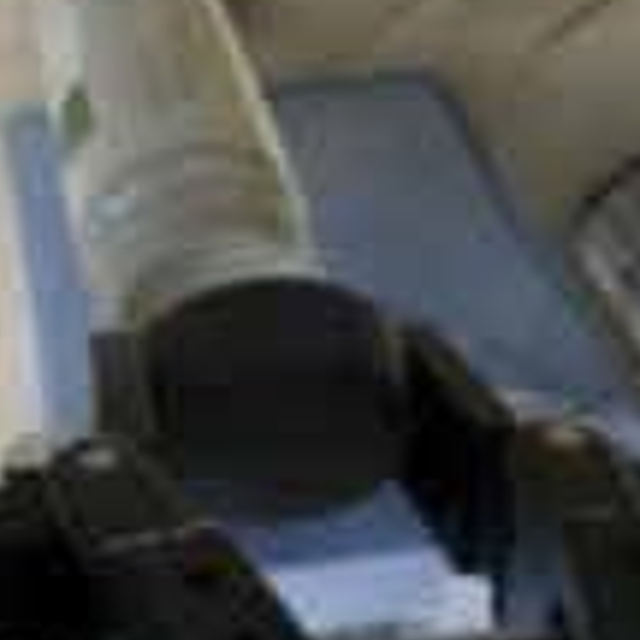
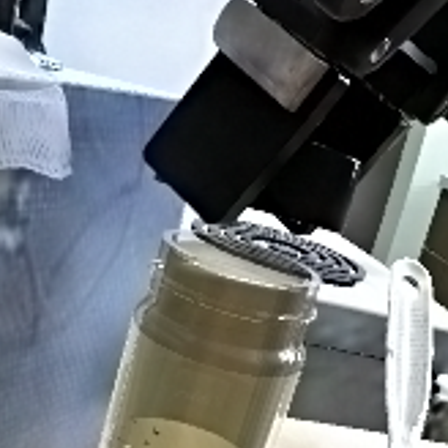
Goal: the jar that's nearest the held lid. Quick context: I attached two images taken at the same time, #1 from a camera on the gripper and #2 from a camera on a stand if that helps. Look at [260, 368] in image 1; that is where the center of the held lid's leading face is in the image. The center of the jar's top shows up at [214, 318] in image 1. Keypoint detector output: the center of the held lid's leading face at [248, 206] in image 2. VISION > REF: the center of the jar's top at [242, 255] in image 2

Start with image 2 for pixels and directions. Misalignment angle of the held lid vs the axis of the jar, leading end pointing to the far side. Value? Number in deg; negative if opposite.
-6.9
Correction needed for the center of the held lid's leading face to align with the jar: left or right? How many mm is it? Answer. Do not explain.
Right, 1.6 mm
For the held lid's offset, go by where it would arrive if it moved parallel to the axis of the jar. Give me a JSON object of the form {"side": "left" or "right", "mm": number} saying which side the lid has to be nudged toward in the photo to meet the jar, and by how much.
{"side": "right", "mm": 1.6}
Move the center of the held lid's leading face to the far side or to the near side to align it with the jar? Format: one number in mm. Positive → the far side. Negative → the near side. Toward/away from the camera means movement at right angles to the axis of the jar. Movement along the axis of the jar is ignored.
4.3
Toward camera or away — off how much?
4.3 mm toward the camera.
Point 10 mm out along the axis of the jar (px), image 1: [228, 364]
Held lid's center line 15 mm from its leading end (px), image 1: [274, 450]
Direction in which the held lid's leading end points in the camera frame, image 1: [-0.02, -0.74, 0.68]
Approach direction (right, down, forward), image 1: [-0.13, -0.70, 0.71]
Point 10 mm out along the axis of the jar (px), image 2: [254, 212]
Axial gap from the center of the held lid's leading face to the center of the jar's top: 11.6 mm
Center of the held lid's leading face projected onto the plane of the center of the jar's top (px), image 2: [234, 257]
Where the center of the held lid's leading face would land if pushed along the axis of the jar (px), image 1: [243, 314]
